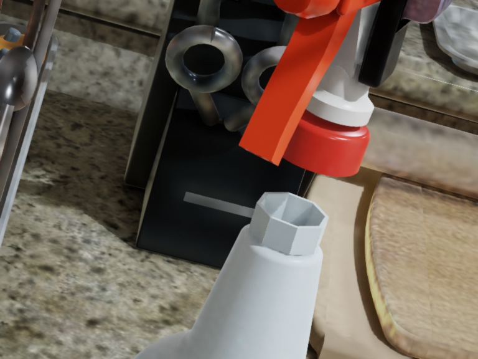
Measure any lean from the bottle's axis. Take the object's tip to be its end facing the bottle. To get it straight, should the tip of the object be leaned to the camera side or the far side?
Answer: Lean it 2° to the far side.
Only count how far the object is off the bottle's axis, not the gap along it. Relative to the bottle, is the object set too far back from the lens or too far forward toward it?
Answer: Too far forward toward the lens, 4 mm.
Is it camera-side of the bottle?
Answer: Yes.
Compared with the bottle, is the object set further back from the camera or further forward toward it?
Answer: Further forward
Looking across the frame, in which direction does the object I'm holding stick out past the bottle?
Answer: To the right.
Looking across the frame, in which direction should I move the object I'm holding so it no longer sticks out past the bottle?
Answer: To the left.
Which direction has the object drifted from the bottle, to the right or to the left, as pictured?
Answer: It has drifted to the right.
